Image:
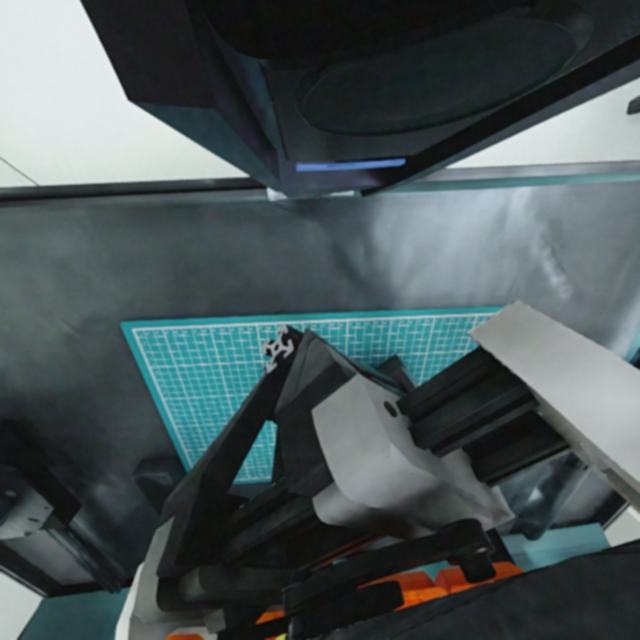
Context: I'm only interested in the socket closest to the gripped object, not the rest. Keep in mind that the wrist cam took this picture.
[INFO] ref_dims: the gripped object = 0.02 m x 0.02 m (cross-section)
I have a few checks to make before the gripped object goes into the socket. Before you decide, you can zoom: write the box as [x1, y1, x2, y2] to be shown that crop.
[350, 350, 450, 450]
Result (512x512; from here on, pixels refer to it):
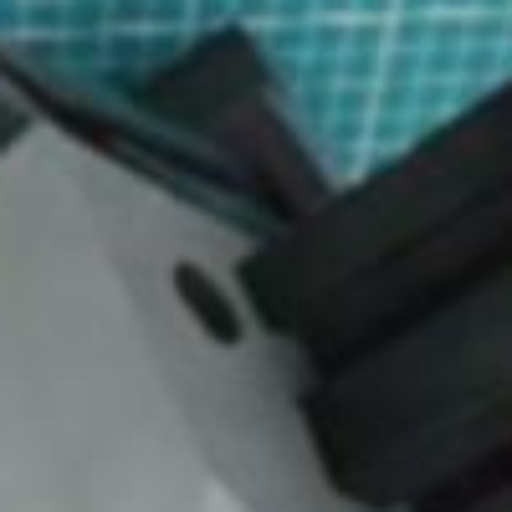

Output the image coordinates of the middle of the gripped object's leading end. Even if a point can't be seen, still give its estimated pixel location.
(221, 232)

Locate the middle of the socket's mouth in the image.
(247, 243)

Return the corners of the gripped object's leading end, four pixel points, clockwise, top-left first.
(150, 216), (233, 153), (298, 248), (208, 313)

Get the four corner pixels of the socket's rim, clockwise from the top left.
(169, 222), (262, 160), (333, 265), (231, 328)

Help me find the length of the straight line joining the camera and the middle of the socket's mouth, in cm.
24.8 cm

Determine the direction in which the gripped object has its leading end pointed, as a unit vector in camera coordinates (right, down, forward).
[0.65, 0.39, 0.65]

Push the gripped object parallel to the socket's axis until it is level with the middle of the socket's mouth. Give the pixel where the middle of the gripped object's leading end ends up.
(248, 244)

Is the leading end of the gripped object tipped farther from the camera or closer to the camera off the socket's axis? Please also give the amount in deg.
Unclear from this view: somewhere between 22° closer and 10° farther. A closer look or another angle would help.

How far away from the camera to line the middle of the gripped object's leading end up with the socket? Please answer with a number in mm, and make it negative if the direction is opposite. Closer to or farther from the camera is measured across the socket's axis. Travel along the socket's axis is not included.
0.2

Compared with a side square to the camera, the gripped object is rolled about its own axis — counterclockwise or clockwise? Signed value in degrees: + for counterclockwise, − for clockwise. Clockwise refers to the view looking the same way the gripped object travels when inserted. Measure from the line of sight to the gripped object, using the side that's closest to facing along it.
-35
